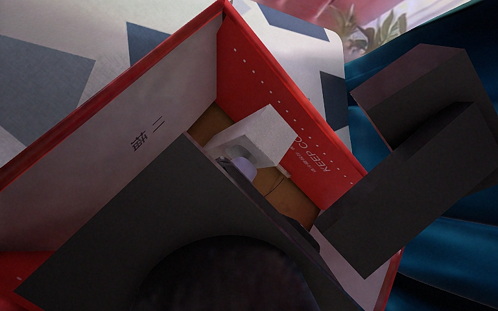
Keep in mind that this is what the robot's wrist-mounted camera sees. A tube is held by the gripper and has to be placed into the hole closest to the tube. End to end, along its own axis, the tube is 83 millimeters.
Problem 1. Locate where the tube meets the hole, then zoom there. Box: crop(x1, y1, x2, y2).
crop(190, 120, 290, 220)
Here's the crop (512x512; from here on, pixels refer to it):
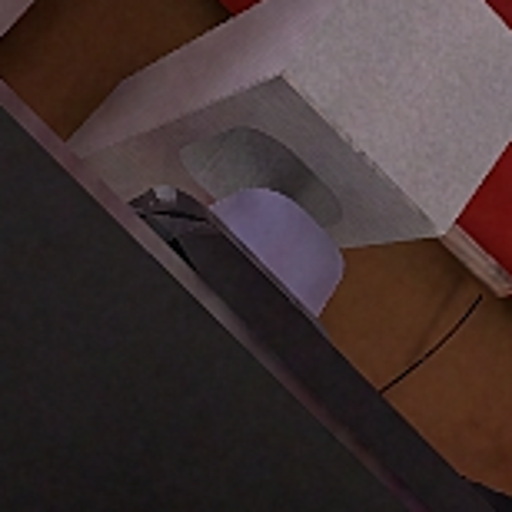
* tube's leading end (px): [250, 251]
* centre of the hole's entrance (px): [257, 184]
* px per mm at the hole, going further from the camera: 2.3
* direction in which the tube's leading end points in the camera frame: [0.46, -0.66, 0.60]
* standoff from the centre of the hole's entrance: 10.6 mm
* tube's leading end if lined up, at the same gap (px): [219, 232]
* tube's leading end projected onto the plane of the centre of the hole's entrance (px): [289, 202]

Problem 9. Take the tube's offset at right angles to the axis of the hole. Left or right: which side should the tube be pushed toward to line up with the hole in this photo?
left

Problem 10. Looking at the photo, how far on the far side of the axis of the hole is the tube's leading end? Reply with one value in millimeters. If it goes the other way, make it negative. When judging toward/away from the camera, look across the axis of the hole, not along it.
-2.4

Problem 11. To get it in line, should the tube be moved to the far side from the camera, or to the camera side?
To the far side from the camera, 2.4 mm.

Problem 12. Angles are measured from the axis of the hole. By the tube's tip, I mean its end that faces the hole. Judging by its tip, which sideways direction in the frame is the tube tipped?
Left

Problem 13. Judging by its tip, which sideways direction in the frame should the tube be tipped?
Right

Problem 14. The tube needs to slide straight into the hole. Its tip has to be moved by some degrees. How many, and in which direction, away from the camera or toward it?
13.8 degrees, toward the camera.

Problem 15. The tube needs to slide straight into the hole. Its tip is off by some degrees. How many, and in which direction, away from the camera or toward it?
13.8 degrees, away from the camera.
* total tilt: 14.0 degrees
